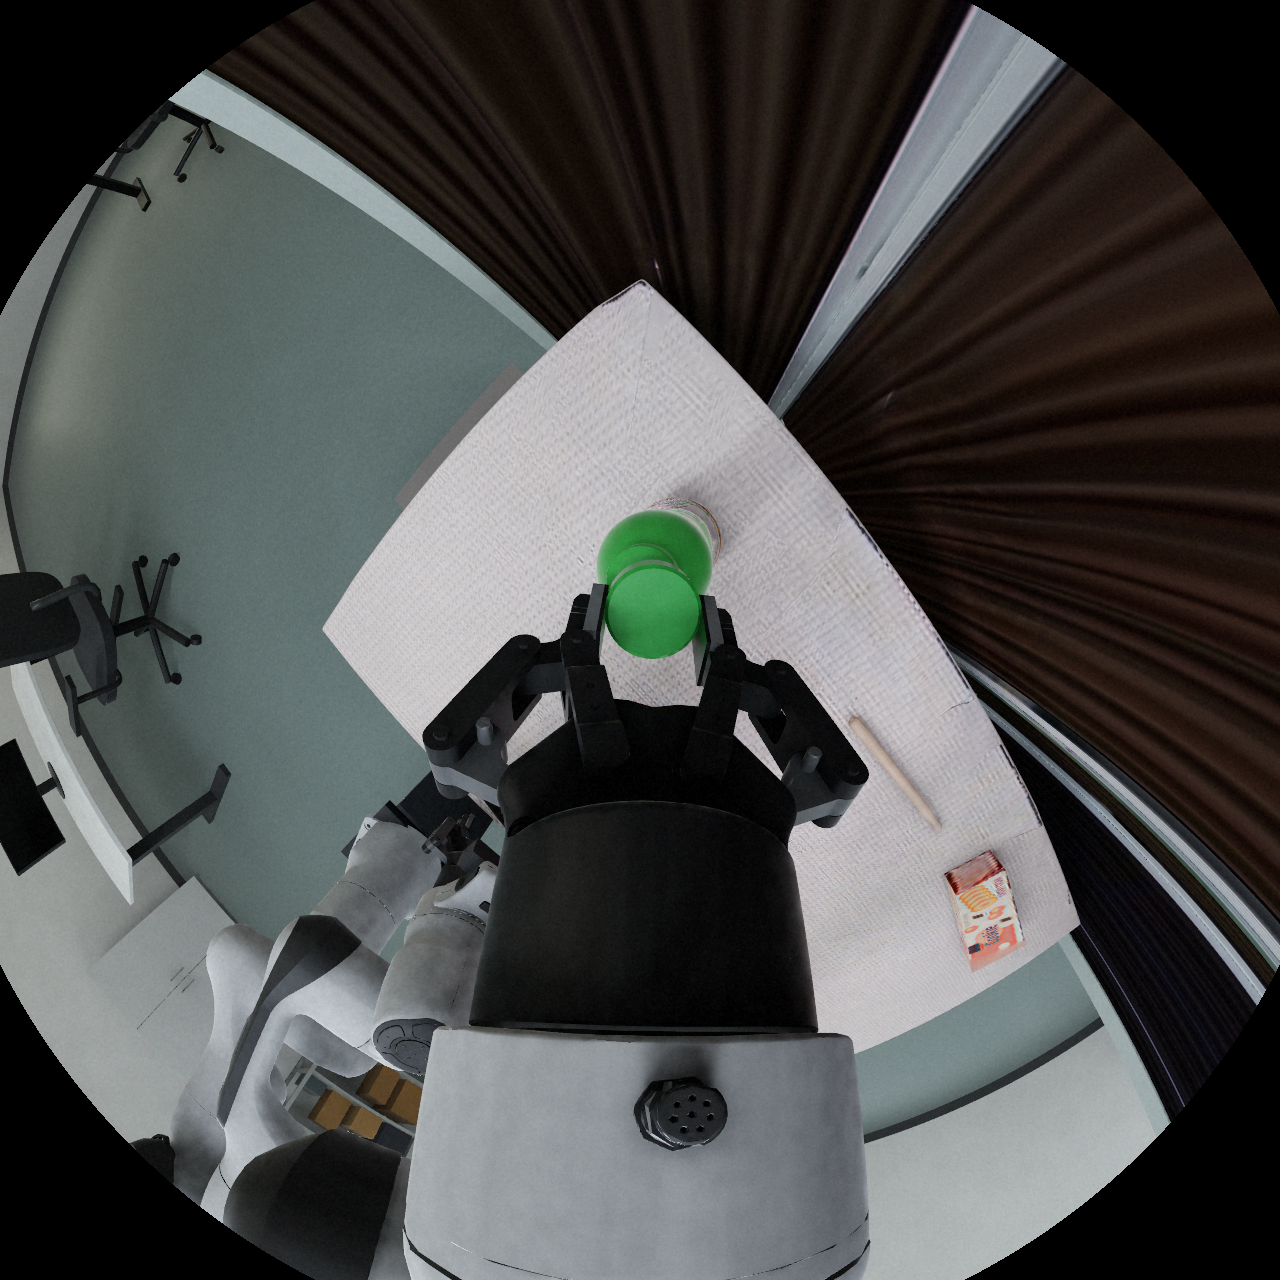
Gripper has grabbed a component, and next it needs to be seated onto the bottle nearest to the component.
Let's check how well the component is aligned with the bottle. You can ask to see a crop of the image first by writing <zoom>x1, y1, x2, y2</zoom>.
<zoom>550, 510, 740, 700</zoom>
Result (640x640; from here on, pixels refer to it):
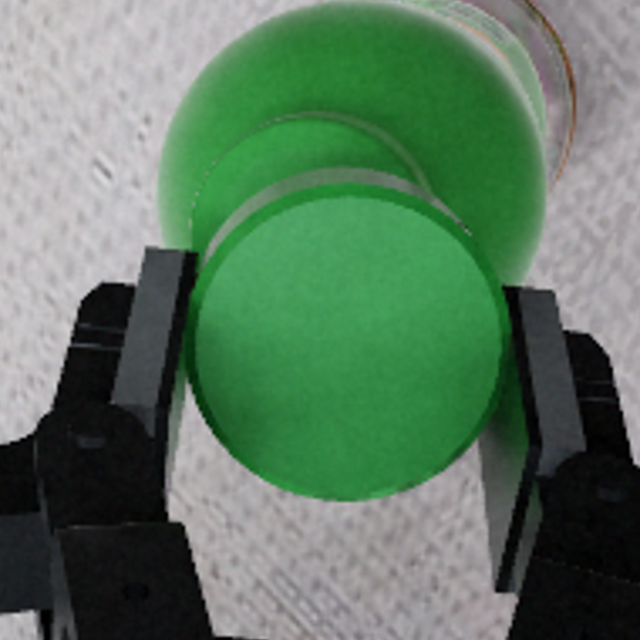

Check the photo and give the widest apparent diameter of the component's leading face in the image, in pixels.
304

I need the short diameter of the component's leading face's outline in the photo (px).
296

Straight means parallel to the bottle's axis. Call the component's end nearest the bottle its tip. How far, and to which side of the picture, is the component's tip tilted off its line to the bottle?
9° to the left

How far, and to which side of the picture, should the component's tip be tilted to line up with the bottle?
9° to the right

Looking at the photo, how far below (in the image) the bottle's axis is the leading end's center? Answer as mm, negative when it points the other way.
8

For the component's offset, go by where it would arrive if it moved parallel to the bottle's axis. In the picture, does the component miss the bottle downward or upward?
It misses downward in the picture.

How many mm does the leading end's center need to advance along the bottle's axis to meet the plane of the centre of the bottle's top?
Hard to tell from nearly end-on: probably 0 to 20 mm. A look from the side would settle it.

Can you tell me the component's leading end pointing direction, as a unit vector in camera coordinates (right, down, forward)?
[-0.02, -0.28, 0.96]

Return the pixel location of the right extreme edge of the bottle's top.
(430,245)

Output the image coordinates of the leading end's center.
(343,318)

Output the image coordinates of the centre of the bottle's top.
(307,242)
